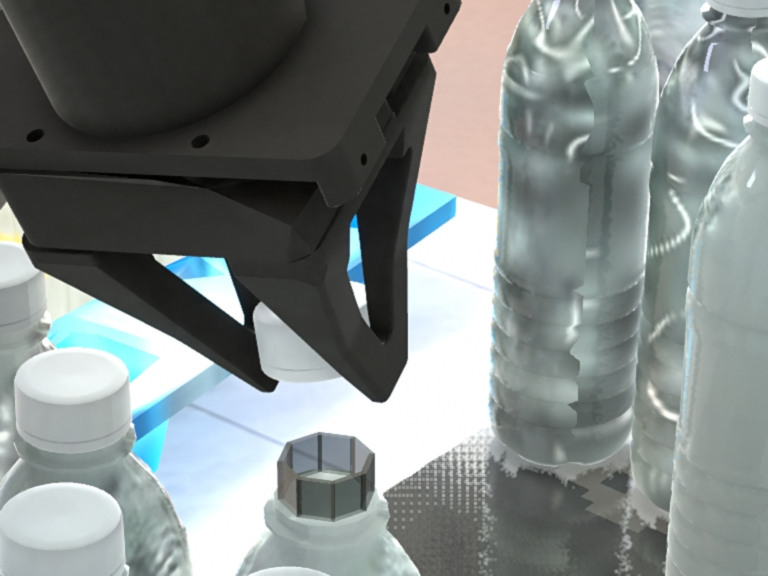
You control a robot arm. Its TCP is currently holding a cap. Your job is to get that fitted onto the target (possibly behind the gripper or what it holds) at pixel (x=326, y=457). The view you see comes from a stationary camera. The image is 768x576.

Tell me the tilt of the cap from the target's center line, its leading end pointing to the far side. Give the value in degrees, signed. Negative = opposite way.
-9.1
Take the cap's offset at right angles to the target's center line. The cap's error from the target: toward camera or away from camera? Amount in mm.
Toward camera, 1.4 mm.
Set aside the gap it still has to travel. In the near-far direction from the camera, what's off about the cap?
It's too near the camera.
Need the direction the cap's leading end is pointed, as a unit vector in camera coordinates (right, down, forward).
[0.16, 0.93, 0.34]
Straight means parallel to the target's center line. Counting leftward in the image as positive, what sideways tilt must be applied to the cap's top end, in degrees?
-9.5°
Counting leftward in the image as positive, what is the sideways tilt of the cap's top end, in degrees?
9.5°
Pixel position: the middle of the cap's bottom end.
(322, 358)
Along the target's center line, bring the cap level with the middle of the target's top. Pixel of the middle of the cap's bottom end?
(322, 460)
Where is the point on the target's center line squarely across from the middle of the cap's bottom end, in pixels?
(326, 355)
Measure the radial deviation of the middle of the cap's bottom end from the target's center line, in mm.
1.7 mm
